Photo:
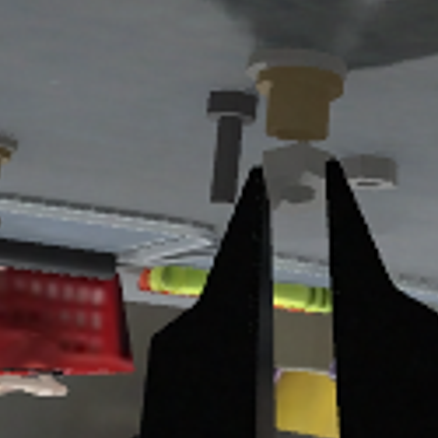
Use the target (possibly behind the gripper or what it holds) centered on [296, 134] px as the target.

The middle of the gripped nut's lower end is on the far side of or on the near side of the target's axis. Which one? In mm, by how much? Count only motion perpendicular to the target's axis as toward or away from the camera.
Unclear from this view: somewhere between 6.0 mm to the near side and 4.0 mm to the far side. A closer look or another angle would help.
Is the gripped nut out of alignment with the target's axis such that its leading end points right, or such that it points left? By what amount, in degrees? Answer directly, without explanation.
left, 5.4°
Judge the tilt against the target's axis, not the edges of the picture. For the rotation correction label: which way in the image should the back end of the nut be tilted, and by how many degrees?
Left, 5.4°
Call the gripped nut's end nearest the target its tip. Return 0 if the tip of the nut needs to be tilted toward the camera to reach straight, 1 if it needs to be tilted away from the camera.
0
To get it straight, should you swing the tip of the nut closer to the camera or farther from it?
closer
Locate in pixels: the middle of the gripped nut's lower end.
[296, 165]
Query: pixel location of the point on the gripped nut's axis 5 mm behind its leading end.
[297, 194]
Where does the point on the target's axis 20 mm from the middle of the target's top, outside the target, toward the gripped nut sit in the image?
[287, 268]
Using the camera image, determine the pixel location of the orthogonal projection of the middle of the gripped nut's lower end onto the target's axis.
[294, 165]
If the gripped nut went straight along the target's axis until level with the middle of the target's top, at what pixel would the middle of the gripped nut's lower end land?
[298, 134]
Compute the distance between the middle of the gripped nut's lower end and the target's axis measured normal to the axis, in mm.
0.3 mm
